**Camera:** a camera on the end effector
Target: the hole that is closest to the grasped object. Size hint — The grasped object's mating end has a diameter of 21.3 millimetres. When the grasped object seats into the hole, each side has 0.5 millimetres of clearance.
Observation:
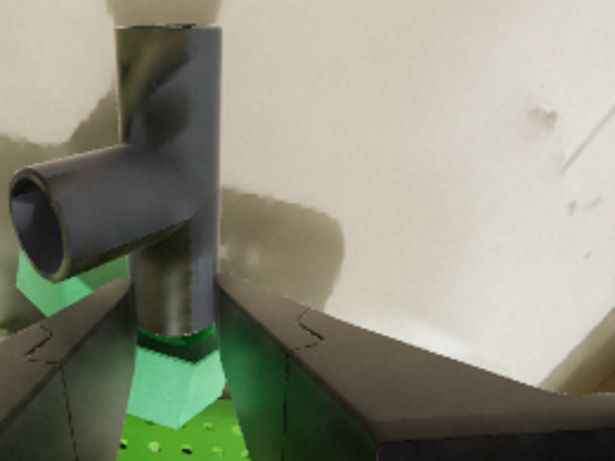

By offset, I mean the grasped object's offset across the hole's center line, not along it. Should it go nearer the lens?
No
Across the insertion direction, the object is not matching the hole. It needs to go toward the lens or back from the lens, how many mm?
Back from the lens, 5 mm.
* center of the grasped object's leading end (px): [174, 310]
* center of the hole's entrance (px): [170, 314]
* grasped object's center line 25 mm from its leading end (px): [172, 214]
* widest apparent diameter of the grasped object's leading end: 89 px
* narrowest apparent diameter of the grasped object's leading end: 51 px
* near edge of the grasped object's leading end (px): [167, 337]
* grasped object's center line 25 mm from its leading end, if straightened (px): [198, 217]
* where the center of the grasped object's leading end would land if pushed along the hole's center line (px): [170, 326]
